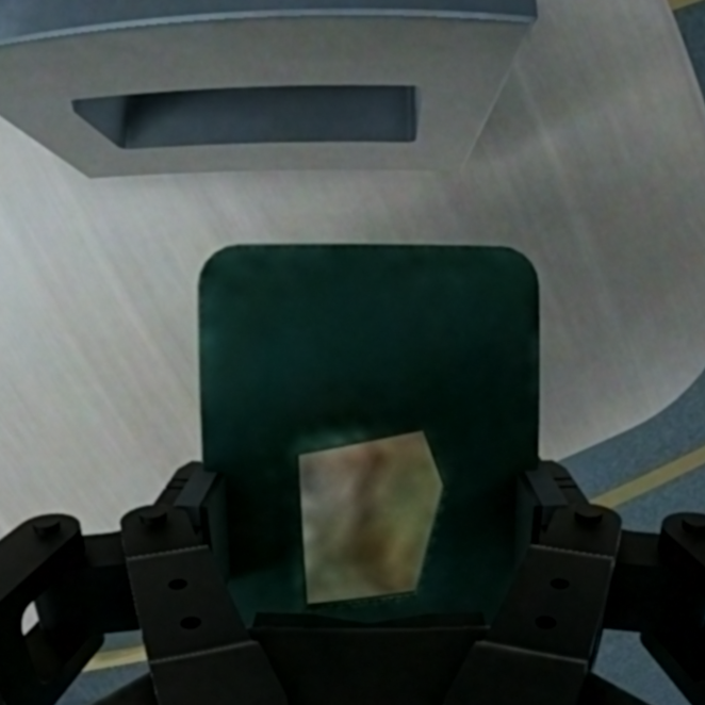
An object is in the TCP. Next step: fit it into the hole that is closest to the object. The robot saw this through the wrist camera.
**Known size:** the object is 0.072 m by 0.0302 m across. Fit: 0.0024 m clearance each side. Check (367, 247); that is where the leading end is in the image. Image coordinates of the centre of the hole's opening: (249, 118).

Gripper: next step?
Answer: Move the object 2.68 cm left. Then slide it straight in.
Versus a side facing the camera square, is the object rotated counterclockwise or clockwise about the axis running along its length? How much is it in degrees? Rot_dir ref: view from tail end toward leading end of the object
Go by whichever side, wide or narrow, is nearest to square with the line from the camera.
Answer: 1 deg counterclockwise
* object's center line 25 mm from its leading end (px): (367, 361)
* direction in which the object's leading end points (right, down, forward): [-0.01, -1.00, 0.00]
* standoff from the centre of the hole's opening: 2.92 cm
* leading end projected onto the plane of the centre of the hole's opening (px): (367, 123)
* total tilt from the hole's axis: 2 deg
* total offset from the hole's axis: 2.69 cm
